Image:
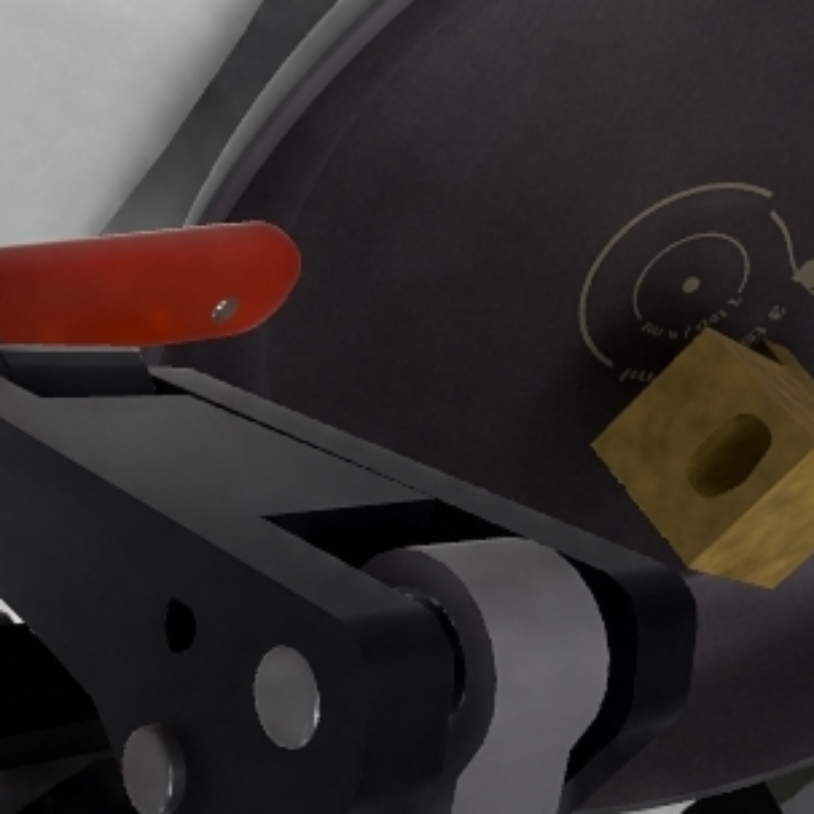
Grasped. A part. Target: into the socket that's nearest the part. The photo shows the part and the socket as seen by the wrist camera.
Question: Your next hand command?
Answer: Tilt the part's rear end 18° toward the top of the picture and 8° to the far side, pivoting on its leading end. Move the part 1.9 mm toward the bottom of the picture. Then guide it straight in.
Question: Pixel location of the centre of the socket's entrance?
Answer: [728, 456]
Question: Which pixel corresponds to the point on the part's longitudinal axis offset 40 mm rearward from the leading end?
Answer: [86, 297]
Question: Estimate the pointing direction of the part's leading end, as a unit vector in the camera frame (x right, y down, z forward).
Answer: [0.69, -0.10, 0.72]
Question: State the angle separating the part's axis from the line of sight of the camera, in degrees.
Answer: 43°
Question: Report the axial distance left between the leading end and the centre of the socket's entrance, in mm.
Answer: 151.6 mm
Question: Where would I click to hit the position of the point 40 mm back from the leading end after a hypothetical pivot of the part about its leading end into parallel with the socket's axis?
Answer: [84, 196]
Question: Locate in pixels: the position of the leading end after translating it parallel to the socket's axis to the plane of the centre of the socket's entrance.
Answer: [727, 447]
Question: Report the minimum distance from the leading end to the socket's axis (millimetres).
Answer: 2.2 mm
